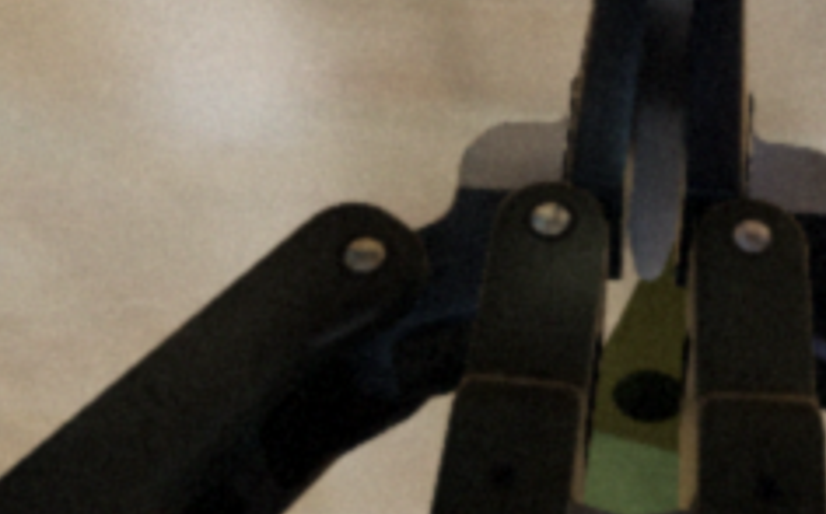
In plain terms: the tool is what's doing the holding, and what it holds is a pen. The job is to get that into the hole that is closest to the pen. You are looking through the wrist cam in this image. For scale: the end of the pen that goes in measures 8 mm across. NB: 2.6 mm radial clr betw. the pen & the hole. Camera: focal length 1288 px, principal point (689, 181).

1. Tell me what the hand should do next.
Tilt the pen's rear end 20° further from the camera, pivoting on its leading end. Shift the pen 1.9 mm to the right and 7.5 mm nearer to the camera. Then slide it straight in.
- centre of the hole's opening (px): (649, 395)
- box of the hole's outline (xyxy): [612, 370, 686, 422]
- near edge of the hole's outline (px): (647, 422)
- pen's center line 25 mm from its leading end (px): (653, 188)
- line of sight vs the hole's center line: 46°
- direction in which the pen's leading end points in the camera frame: [-0.05, 0.57, 0.82]
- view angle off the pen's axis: 31°
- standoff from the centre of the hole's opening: 22.0 mm
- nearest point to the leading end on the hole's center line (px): (657, 300)
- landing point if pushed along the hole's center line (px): (641, 366)
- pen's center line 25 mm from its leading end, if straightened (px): (657, 150)
